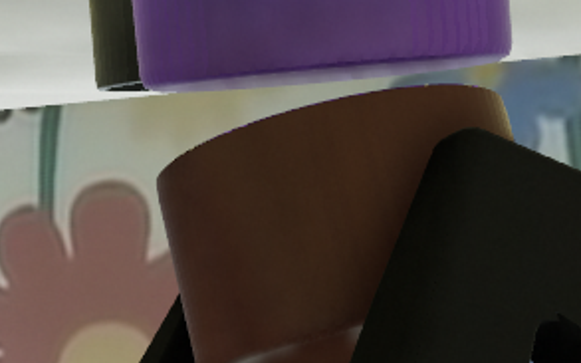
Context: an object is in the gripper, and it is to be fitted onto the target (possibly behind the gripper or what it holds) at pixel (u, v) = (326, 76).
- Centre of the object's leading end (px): (329, 144)
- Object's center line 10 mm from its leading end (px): (357, 260)
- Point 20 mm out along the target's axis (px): (347, 311)
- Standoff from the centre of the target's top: 5.7 mm
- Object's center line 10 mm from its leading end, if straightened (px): (339, 264)
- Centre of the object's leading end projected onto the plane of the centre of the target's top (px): (323, 75)
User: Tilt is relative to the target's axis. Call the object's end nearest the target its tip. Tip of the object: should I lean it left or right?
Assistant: Right.
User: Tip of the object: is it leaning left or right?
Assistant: Left.
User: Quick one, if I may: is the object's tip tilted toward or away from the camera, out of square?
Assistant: Away
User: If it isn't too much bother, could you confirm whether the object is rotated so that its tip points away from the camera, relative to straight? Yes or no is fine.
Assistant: Yes
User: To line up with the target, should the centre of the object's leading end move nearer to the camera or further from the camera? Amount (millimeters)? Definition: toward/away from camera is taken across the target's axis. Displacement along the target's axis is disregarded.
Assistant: Hard to tell from this view: somewhere between 3.0 mm nearer and 16.0 mm further. A closer look or another angle would help.
